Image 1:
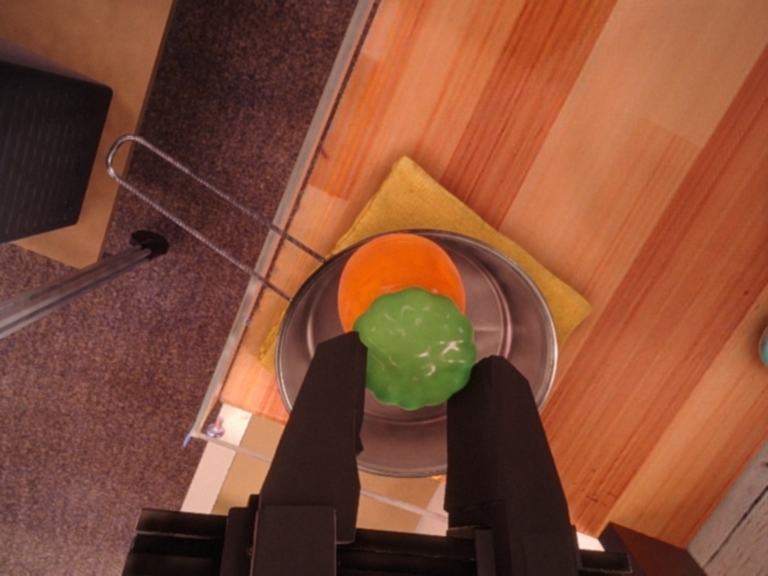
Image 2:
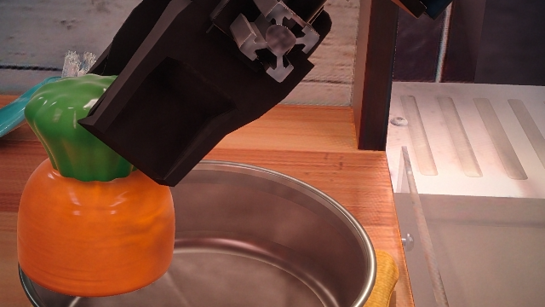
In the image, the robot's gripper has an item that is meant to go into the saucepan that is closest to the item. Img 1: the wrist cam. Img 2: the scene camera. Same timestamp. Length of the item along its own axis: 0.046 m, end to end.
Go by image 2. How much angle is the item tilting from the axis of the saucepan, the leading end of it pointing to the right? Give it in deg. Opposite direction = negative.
-5
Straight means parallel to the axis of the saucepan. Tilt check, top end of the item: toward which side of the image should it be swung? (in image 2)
Left
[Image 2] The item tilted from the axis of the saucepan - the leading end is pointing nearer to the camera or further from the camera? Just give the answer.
Nearer
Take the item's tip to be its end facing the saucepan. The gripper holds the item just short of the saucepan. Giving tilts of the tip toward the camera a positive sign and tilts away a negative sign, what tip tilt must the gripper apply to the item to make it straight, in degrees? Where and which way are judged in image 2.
-2°
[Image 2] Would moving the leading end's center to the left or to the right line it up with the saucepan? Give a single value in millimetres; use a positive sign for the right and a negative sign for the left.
27.1
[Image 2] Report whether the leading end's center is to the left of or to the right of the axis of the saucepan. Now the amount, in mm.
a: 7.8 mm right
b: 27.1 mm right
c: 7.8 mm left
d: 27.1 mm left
d
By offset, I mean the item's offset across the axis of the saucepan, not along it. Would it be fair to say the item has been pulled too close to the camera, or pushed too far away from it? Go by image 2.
pulled
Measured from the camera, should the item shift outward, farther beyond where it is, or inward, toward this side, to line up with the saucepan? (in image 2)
Outward
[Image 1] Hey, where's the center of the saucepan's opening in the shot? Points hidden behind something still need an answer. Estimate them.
(417, 366)
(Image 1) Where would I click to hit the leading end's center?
(399, 291)
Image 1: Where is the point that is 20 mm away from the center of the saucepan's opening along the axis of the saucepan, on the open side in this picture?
(424, 395)
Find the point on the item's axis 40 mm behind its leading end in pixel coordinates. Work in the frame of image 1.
(413, 356)
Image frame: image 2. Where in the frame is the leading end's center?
(96, 255)
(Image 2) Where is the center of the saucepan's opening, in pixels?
(201, 245)
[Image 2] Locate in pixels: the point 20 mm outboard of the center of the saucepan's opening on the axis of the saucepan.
(201, 180)
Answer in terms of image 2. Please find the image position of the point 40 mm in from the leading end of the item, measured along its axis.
(100, 106)
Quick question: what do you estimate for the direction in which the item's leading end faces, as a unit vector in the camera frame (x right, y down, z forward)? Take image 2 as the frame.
[-0.11, 0.90, 0.41]
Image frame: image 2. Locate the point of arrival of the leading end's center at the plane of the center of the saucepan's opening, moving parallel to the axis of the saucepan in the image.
(98, 282)
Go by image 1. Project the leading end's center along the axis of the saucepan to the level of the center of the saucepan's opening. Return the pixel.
(397, 284)
